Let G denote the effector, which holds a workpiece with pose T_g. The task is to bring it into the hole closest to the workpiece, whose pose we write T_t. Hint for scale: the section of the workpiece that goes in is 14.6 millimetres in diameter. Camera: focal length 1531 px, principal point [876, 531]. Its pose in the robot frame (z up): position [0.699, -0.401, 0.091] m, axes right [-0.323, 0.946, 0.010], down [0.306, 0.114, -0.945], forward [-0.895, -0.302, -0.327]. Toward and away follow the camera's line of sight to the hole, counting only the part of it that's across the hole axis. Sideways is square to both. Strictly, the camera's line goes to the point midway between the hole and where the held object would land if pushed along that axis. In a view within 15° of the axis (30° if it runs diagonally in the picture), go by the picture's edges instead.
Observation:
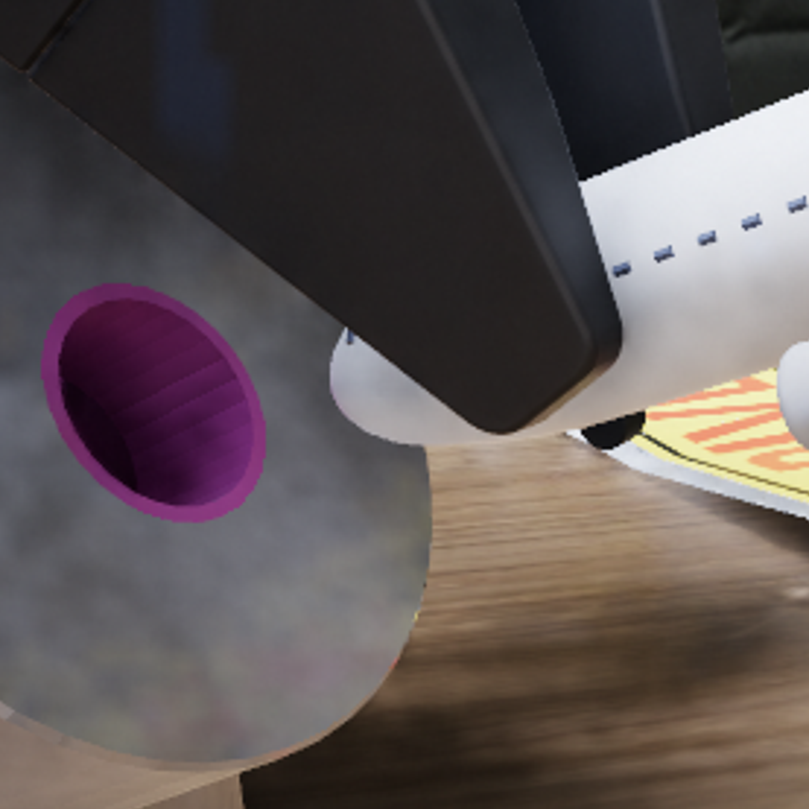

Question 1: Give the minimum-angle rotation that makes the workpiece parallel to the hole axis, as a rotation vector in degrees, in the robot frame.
[5, -1, 2]

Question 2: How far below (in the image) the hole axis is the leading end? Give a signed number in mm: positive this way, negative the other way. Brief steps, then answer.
Leading end at [346, 393], hole at [161, 402]
Gap along the axis ≈ 18.7 mm
Pushed straight in, it lands at [179, 474]
Its miss has a component of 72.3 px toward the bottom of the picture
Scale that way ≈ 12.96 px/mm
Offset = 72.3 / 12.96 = 5.6 mm
=> +5.6

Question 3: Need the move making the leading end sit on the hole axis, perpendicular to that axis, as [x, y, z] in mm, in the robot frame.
[-1.8, -2.5, 5.2]

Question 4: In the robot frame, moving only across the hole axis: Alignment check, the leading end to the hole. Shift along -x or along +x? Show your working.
Move toward the bottom of the picture ≈ -5.6 mm, along [-0.10, 0.43, -0.90]
Move to the far side ≈ 2.4 mm, along [-0.99, -0.04, 0.09]
x: -5.6 × -0.1 + 2.4 × -0.99 = -1.8 mm
=> -x

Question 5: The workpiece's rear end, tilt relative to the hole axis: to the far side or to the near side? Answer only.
Near side

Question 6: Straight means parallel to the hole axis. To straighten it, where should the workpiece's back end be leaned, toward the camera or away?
It should be leaned away from the camera.

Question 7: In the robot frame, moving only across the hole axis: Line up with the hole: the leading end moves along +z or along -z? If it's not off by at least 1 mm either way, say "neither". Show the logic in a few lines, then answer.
Move toward the bottom of the picture ≈ -5.6 mm, along [-0.10, 0.43, -0.90]
Move to the far side ≈ 2.4 mm, along [-0.99, -0.04, 0.09]
z: -5.6 × -0.9 + 2.4 × 0.09 = 5.3 mm
=> +z

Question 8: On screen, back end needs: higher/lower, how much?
Higher, 5°

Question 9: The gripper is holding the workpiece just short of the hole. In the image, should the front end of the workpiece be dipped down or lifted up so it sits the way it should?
down

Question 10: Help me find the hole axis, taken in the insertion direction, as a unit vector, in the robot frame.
[0.00, -0.90, -0.43]
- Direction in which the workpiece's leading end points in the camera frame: [-0.88, 0.21, 0.43]
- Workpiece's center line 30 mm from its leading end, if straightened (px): [667, 237]
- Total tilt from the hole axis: 6 degrees
